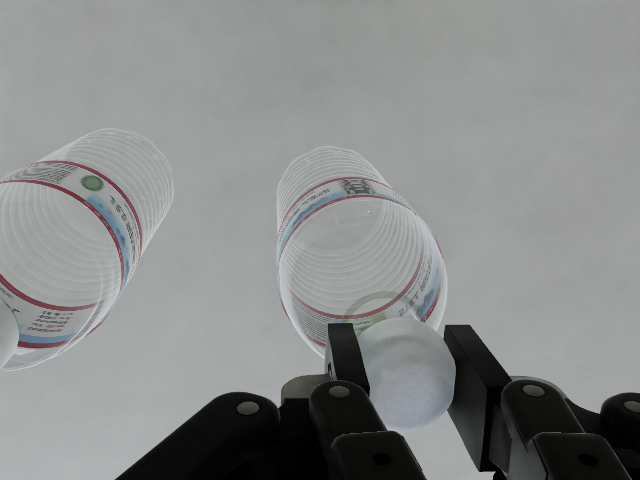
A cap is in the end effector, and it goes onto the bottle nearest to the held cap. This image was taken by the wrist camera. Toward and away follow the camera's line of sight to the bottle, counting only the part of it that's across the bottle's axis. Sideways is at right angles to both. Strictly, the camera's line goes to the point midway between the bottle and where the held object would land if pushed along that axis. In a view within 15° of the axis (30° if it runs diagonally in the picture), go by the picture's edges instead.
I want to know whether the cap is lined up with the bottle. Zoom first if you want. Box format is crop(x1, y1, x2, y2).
crop(320, 270, 510, 460)
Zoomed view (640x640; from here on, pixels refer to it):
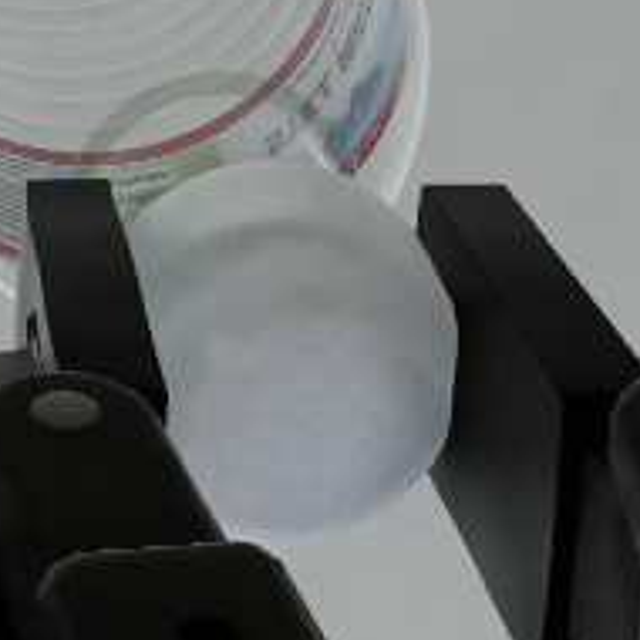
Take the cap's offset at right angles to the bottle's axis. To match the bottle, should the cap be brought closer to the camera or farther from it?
Farther
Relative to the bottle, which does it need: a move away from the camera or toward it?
away
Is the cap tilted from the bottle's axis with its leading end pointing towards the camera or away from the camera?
Away
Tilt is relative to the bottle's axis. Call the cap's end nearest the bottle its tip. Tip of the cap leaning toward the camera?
No
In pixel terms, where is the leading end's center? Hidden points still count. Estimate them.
x=262, y=322
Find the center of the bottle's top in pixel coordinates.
x=234, y=266
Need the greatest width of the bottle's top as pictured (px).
257 px
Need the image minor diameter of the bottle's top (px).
223 px
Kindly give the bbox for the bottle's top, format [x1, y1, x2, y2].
[107, 149, 361, 379]
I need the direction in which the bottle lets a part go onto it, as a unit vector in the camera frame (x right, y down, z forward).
[-0.09, -0.31, 0.95]
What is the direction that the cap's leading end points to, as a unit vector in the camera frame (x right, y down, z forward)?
[-0.05, -0.24, 0.97]
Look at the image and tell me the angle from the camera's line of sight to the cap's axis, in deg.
27 degrees
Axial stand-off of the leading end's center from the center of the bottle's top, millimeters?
13 mm
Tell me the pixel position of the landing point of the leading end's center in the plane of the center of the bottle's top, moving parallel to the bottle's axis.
x=231, y=246
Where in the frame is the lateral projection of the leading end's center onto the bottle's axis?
x=265, y=343
